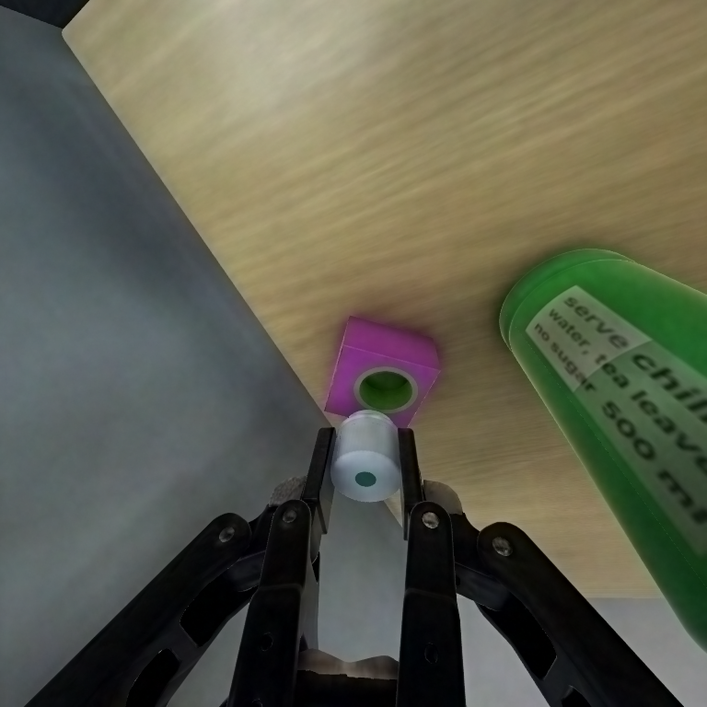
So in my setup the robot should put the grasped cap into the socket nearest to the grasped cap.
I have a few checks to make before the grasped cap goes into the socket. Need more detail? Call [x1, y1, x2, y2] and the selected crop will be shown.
[270, 270, 510, 510]
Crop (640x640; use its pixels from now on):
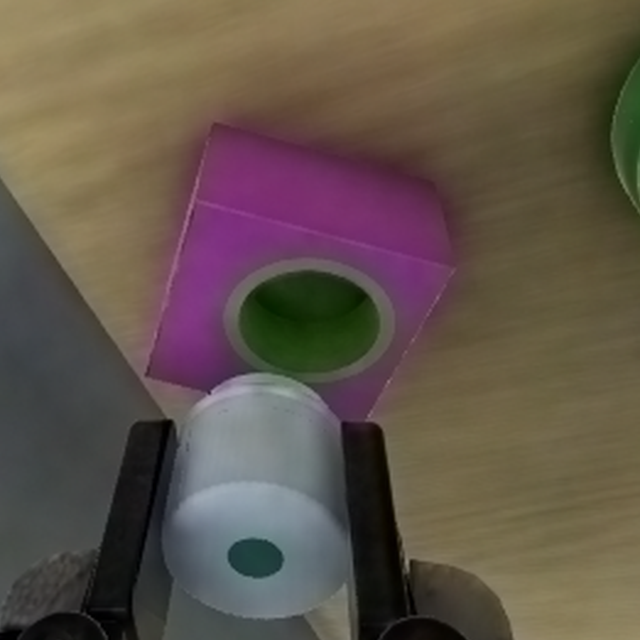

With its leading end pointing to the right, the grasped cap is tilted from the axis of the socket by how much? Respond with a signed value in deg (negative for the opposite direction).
0

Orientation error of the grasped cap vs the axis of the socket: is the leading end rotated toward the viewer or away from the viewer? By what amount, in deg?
10° away

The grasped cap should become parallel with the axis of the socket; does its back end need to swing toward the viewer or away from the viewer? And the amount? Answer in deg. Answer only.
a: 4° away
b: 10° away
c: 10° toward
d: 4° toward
b

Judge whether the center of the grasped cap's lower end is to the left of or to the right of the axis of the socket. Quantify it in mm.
8.1 mm left

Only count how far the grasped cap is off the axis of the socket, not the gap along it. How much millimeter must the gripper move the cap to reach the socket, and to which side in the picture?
8.1 mm to the right

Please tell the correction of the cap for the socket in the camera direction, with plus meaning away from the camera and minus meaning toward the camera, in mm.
+4.1 mm
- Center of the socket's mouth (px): [308, 324]
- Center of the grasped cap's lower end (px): [264, 427]
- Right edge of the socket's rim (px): [379, 328]
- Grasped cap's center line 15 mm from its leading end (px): [260, 489]
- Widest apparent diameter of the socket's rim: 142 px
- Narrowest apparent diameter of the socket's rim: 103 px
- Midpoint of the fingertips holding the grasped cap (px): [260, 457]
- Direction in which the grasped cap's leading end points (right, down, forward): [0.10, -0.45, 0.89]
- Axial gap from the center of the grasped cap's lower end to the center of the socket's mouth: 32.4 mm
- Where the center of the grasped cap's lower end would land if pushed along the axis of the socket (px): [272, 309]
